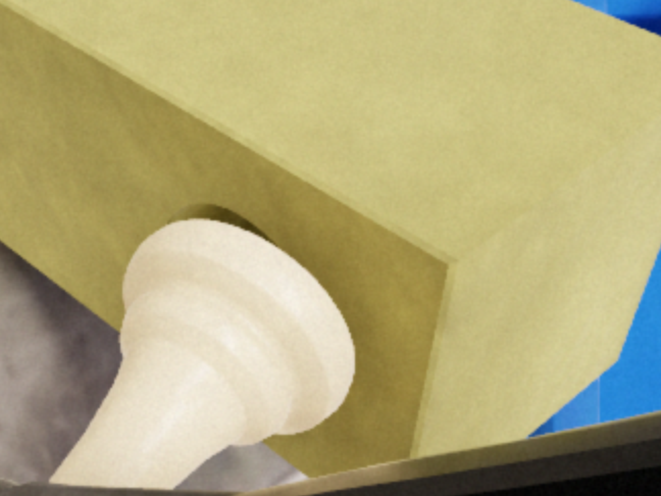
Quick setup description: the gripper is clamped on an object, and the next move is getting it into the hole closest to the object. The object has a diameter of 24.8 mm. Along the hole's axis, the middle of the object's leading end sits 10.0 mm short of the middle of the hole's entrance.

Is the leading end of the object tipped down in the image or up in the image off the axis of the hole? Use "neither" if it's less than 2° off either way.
up
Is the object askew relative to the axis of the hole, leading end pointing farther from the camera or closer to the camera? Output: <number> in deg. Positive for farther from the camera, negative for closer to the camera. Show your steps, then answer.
If it were straight, the object would be seen about 59° from end-on
It's seen about 57° from end-on
Its tail end leans 59 - 57 = 2° closer to the camera, so its leading end points farther from the camera
Answer: 2
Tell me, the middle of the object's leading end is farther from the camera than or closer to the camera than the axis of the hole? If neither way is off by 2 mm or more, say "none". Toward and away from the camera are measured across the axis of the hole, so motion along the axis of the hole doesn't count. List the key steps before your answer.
Leading end at (247, 315), hole at (241, 311)
Gap along the axis ≈ 10.0 mm
Pushed straight in, it lands at (317, 267)
Its miss has a component of 88.0 px closer to the camera
Scale that way ≈ 5.18 px/mm
Offset = 88.0 / 5.18 = 17.0 mm
Answer: closer
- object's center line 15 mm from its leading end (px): (160, 421)
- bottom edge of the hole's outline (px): (308, 410)
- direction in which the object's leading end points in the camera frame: [0.60, -0.69, 0.40]
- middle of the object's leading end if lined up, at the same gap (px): (177, 355)
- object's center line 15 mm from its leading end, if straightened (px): (132, 393)
